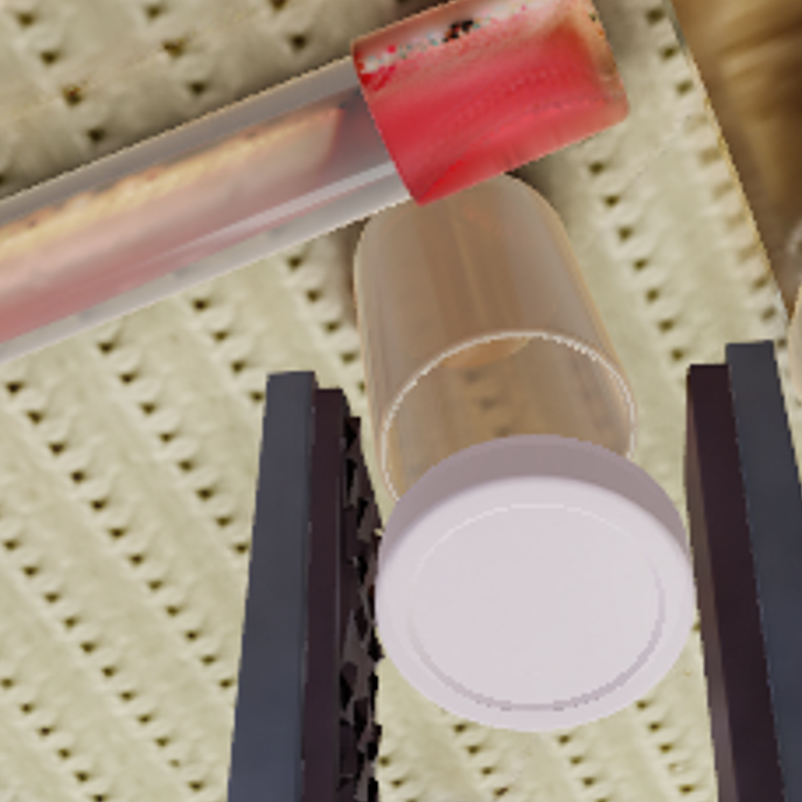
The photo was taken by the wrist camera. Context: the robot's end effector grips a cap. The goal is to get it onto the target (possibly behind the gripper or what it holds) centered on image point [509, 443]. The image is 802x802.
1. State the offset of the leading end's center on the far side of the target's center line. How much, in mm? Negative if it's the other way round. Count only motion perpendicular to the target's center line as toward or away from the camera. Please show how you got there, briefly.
Leading end at (534, 565), target at (509, 443)
Gap along the axis ≈ 10.4 mm
Pushed straight on, it lands at (512, 485)
Its miss has a component of 41.2 px away from the camera
Scale that way ≈ 10.14 px/mm
Offset = 41.2 / 10.14 = 4.1 mm
Final answer: 4.1

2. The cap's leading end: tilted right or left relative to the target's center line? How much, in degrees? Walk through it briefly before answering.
Leading end at (534, 565)
10 mm back along its center line: (534, 650)
If it were straight, that would be at (557, 652)
The difference has a component of 21.7 px left
At about 14.25 px/mm, that's 21.7 / 14.25 = 1.5 mm
Its rear end leans asin(1.5 / 10) = 9° that way, so its leading end points right
Final answer: right, 9°

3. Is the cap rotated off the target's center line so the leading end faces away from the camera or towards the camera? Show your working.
Leading end at (534, 565)
10 mm back along its center line: (534, 650)
If it were straight, that would be at (557, 652)
The difference has a component of 6.9 px towards the camera
At about 10.72 px/mm, that's 6.9 / 10.72 = 0.6 mm
Its rear end leans asin(0.6 / 10) = 3° that way, so its leading end points away from the camera
Final answer: away
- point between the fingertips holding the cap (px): (527, 432)
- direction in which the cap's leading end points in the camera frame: [0.00, -0.48, 0.88]
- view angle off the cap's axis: 37°
